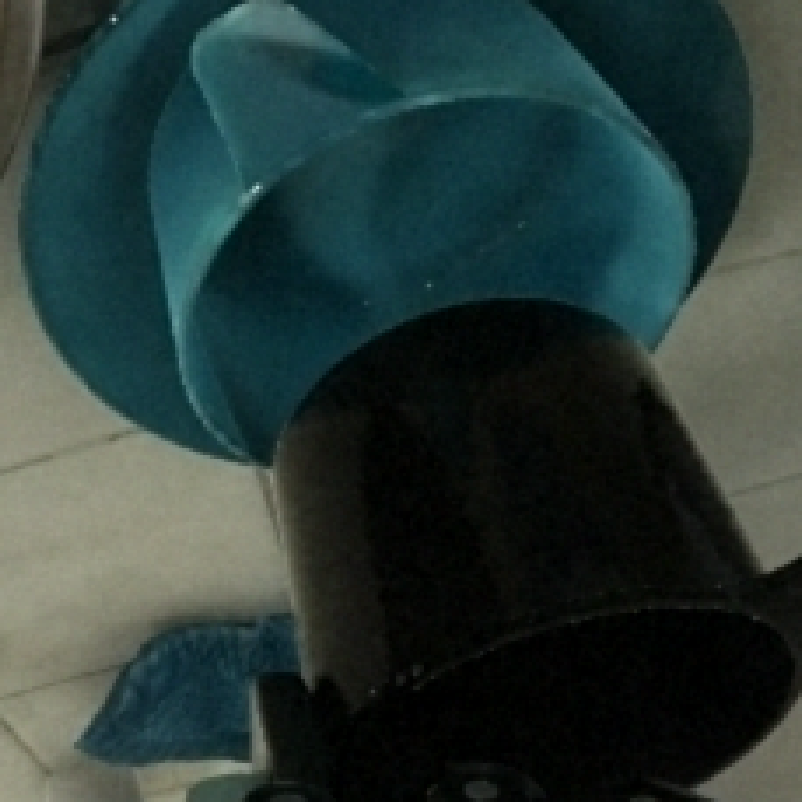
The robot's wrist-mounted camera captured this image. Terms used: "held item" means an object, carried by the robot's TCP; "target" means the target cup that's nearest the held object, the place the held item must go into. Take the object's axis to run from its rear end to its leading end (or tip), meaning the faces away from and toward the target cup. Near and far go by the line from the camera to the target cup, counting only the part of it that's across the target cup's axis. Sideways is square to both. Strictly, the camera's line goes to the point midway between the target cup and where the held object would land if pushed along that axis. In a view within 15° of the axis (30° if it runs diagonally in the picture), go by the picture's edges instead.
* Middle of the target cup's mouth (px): (450, 318)
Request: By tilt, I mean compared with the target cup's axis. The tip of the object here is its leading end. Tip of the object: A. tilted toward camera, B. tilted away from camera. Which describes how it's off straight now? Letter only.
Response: B
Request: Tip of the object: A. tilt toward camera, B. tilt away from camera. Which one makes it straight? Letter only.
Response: A
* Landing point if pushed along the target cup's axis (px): (442, 379)
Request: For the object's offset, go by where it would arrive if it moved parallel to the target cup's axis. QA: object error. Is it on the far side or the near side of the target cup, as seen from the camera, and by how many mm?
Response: Far side, 14.6 mm
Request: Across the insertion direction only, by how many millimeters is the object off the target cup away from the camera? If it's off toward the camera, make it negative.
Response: +14.6 mm
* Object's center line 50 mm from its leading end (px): (550, 688)
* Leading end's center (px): (467, 439)
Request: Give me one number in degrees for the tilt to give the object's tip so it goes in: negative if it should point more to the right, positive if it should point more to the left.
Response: +2°
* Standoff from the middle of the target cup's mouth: 14.3 mm
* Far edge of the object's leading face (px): (510, 540)
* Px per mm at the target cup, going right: 5.8
